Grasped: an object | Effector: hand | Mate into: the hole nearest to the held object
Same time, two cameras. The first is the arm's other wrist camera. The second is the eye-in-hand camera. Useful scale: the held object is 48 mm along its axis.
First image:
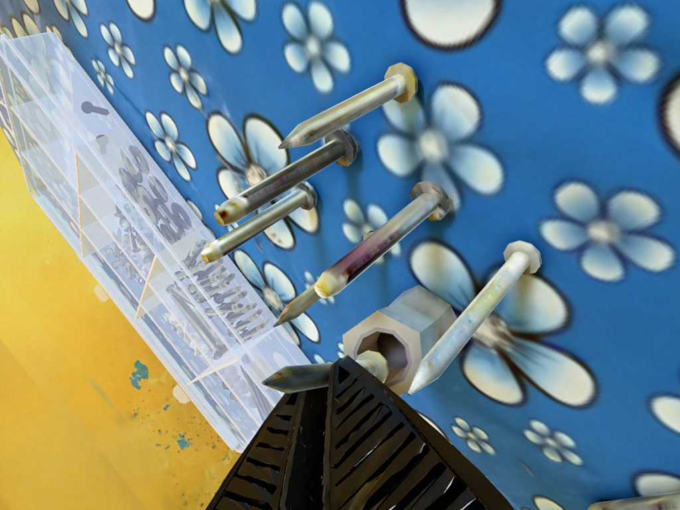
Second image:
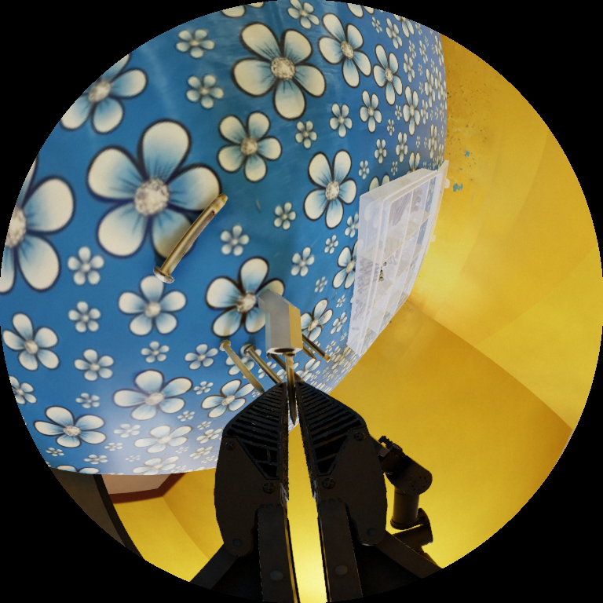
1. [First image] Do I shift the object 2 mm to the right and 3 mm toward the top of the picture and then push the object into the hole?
Not yet. Tilt the object's back end 5.0° to the right and 9.0° toward the bottom of the picture, pivoting on its leading end. Then make that move, and push it straight in.
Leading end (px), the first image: [374, 368]
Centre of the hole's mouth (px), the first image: [381, 357]
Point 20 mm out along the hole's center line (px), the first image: [356, 375]
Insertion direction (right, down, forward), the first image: [0.36, 0.02, 0.93]
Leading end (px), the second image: [288, 351]
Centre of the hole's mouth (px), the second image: [284, 350]
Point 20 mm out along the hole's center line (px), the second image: [286, 381]
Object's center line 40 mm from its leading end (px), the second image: [293, 413]
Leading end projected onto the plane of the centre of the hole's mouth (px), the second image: [288, 349]
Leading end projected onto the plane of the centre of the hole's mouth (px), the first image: [375, 367]
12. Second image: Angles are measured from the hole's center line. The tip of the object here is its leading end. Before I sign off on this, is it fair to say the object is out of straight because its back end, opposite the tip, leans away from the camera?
Yes
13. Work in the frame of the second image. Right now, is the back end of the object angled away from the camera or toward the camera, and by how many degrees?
Away from the camera, 10.3 degrees
